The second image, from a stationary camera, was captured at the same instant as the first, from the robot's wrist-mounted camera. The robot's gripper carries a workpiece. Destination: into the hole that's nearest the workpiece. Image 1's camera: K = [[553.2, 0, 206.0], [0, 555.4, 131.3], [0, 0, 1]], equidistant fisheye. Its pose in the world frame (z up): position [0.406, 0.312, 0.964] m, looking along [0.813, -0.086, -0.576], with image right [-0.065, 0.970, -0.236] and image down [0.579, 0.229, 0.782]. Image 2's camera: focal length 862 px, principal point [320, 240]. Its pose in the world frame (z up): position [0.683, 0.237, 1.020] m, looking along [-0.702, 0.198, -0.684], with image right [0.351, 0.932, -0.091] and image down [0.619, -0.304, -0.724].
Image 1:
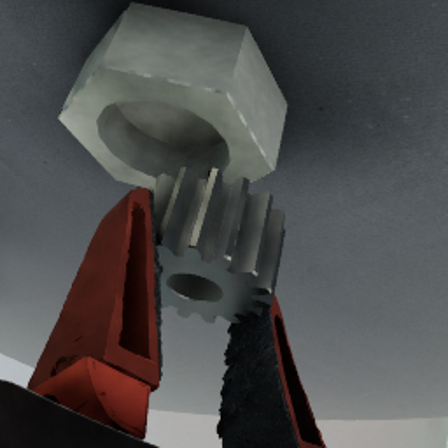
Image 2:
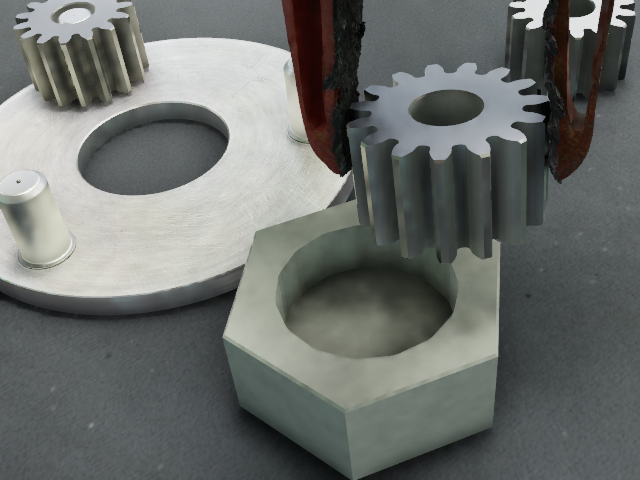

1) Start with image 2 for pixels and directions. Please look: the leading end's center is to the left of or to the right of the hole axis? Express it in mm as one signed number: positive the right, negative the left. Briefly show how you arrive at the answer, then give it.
Leading end at [451, 206], hole at [366, 286]
Gap along the axis ≈ 18.3 mm
Pushed straight in, it lands at [450, 263]
Its miss has a component of 85.0 px to the right
Scale that way ≈ 4.19 px/mm
Offset = 85.0 / 4.19 = 20.3 mm
=> 20.3

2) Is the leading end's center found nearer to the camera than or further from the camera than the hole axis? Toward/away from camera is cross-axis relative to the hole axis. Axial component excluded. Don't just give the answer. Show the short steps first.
Image 2: leading end at [451, 206], hole at [366, 286]
Image 1: leading end at [215, 214], hole at [162, 144]
Let g be the gap along the axis, d the offset away from image 2's camera, and s the offset to the right in image 2
s ≈ 20.3 mm
In image 2 it looks 16.7 mm out along the axis: 0.69 g + 0.72 d - 0.05 s = 16.7
In image 1 it looks 14.1 mm out along the axis: 0.84 g - 0.52 d + 0.12 s = 14.1
Solving: g = 18.3 mm, d = 7.1 mm
=> Further

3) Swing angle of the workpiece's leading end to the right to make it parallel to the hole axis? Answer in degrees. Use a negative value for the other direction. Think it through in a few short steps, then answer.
Leading end at [451, 206]
20 mm back along its center line: [447, 129]
If it were straight, that would be at [452, 135]
The difference has a component of 4.9 px to the left
At about 4.76 px/mm, that's 4.9 / 4.76 = 1.0 mm
Its rear end leans asin(1.0 / 20) = 3° that way, so its leading end points to the right
=> -3

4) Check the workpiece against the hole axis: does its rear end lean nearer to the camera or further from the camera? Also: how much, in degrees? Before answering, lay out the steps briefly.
Leading end at [451, 206]
20 mm back along its center line: [447, 129]
If it were straight, that would be at [452, 135]
The difference has a component of 6.5 px further from the camera
At about 2.83 px/mm, that's 6.5 / 2.83 = 2.3 mm
Its rear end leans asin(2.3 / 20) = 7° that way, so its leading end points nearer to the camera
=> Further, 7°
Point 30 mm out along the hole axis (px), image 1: [133, 228]
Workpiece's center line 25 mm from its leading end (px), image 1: [194, 287]
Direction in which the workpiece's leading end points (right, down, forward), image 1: [0.23, -0.70, 0.67]
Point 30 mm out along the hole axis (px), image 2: [358, 190]
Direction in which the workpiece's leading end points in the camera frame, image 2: [0.13, 0.80, 0.59]
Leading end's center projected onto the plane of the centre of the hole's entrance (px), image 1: [228, 163]
